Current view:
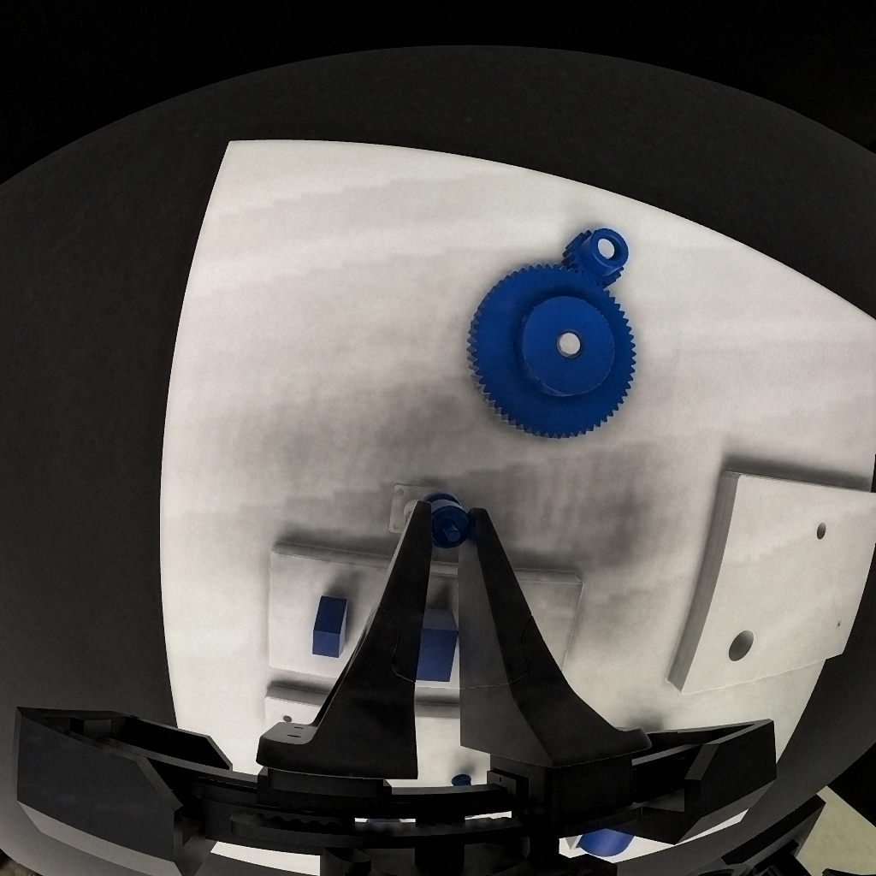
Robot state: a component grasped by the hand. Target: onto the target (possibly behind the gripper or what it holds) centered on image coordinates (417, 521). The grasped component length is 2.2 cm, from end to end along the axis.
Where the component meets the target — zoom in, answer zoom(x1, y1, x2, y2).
zoom(380, 470, 500, 590)
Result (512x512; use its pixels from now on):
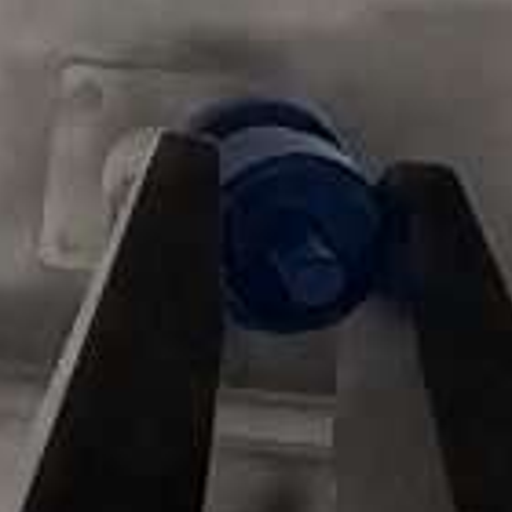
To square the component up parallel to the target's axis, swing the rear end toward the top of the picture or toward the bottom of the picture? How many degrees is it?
Up, 5°
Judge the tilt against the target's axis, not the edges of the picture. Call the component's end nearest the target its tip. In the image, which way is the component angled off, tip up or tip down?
Tip up
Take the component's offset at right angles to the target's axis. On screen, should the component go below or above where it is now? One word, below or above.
below
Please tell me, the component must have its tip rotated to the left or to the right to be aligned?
To the right.
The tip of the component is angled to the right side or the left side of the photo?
It is angled to the left side.
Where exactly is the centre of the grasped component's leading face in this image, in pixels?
[252, 183]
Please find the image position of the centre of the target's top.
[160, 218]
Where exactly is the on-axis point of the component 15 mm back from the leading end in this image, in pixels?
[295, 249]
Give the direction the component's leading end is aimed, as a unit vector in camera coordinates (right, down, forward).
[-0.19, -0.13, 0.97]
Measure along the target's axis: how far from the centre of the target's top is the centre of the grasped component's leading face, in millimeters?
Hard to tell when looking along the axis: probably 0 to 11 mm. A look from the side would help.
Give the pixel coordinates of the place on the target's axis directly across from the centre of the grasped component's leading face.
[162, 228]
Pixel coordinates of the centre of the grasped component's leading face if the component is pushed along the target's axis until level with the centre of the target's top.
[248, 173]
